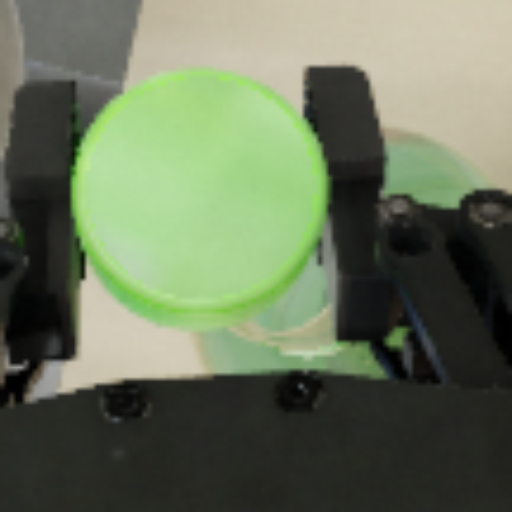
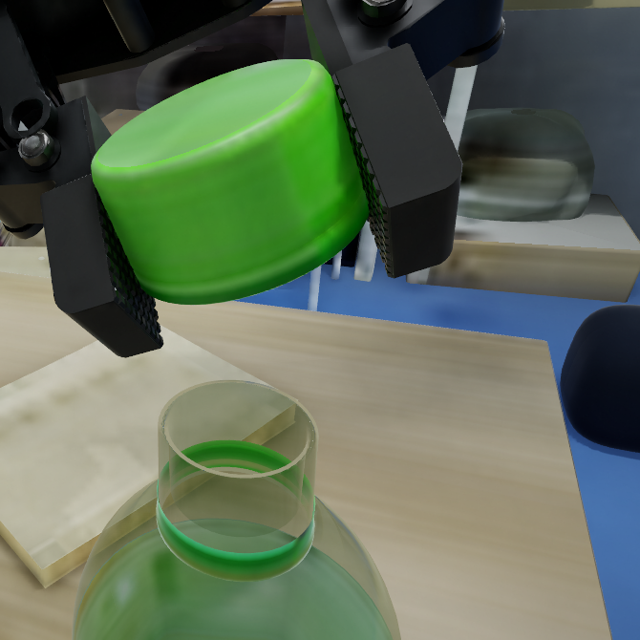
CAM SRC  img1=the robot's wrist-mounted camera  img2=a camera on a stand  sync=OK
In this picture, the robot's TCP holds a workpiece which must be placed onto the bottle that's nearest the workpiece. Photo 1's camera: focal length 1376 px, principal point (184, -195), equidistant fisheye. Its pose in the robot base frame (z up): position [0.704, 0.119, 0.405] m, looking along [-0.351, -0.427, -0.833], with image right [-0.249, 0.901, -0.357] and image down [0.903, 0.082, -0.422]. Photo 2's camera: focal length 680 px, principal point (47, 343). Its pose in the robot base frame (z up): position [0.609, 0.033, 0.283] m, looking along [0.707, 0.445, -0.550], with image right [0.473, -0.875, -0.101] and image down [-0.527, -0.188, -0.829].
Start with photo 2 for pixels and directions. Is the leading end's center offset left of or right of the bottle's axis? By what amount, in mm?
0 mm

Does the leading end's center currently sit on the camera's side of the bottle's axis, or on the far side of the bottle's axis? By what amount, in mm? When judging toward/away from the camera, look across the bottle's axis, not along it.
Camera's side, 2 mm

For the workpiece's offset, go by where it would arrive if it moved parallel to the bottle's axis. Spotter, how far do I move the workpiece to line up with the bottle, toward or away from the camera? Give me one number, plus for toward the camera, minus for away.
-2 mm

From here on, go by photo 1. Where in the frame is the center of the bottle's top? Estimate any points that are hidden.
(275, 260)

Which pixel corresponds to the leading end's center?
(197, 213)

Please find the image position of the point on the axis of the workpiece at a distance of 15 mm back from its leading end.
(197, 189)

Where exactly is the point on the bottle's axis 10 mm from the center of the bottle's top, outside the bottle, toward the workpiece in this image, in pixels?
(254, 251)

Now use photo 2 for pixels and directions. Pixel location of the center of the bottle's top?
(236, 426)

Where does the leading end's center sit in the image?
(246, 238)

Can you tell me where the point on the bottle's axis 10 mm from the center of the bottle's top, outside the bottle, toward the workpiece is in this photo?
(239, 376)

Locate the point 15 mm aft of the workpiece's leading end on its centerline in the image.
(209, 133)

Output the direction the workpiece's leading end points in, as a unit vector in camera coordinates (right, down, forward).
[0.43, 0.78, 0.45]

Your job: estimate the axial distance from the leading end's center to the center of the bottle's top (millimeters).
34 mm

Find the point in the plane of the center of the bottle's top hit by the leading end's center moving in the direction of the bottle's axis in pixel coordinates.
(233, 433)

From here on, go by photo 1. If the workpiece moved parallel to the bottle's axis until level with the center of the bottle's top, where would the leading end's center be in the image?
(277, 249)
